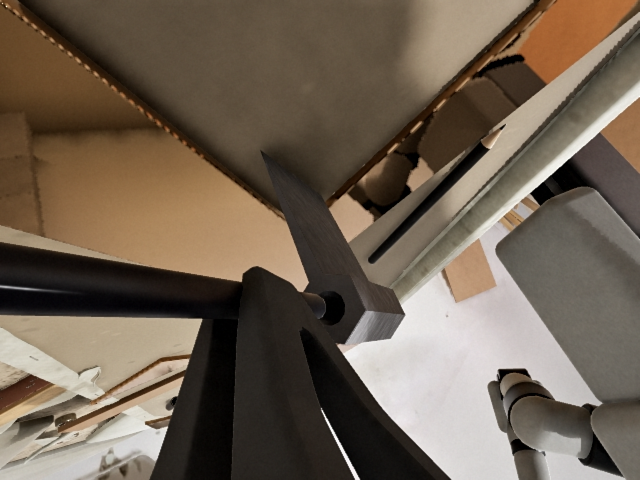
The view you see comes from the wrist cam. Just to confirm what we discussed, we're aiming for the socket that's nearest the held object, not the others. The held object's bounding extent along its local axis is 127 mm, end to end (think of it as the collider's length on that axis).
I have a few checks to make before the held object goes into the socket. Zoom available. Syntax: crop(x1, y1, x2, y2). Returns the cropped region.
crop(290, 260, 390, 360)
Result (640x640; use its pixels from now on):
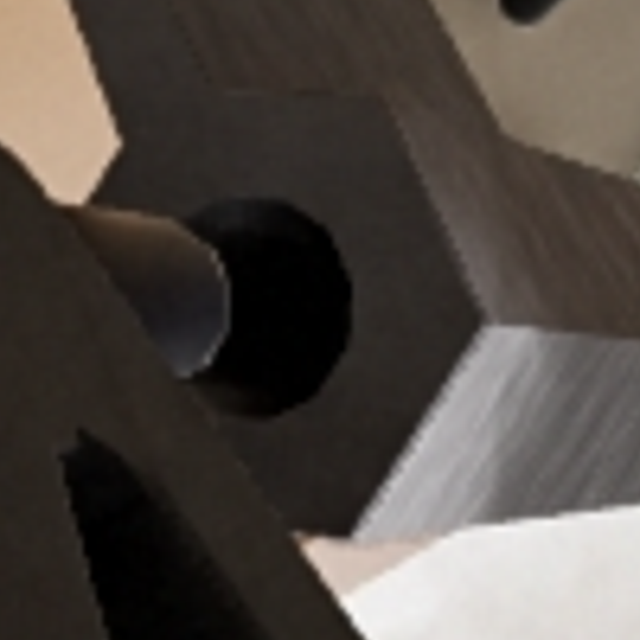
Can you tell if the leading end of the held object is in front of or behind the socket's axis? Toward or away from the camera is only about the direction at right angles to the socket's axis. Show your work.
Leading end at x=167, y=304, socket at x=247, y=306
Gap along the axis ≈ 15.6 mm
Pushed straight in, it lands at x=299, y=317
Its miss has a component of 53.1 px toward the viewer
Scale that way ≈ 18.41 px/mm
Offset = 53.1 / 18.41 = 2.9 mm
=> In front
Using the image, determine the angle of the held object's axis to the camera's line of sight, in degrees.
25°
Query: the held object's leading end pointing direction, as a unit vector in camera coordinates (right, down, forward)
[0.41, 0.20, 0.89]
